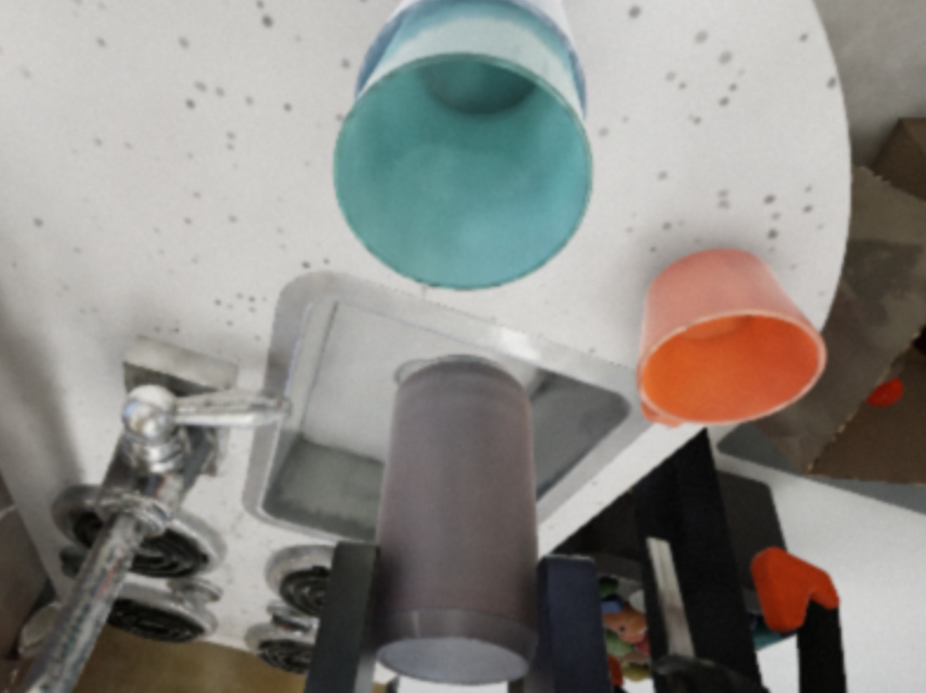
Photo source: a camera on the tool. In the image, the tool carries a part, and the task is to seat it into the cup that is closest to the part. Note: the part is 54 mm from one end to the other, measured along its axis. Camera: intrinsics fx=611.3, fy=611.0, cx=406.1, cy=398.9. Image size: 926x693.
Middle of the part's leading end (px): (461, 393)
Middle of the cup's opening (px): (458, 189)
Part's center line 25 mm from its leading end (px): (457, 498)
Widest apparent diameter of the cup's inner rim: 247 px
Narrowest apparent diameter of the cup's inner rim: 221 px
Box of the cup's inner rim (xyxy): [339, 62, 586, 283]
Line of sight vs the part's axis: 50°
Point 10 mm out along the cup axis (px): (453, 221)
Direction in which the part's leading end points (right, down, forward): [0.08, -0.77, 0.63]
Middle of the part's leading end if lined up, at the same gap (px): (447, 258)
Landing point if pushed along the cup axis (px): (469, 325)

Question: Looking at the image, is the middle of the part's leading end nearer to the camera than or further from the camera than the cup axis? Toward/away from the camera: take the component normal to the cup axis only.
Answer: Further

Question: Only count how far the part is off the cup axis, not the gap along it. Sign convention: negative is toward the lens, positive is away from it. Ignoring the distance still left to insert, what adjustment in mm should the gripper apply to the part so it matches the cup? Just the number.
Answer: -33.9

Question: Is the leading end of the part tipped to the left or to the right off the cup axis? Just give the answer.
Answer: Left
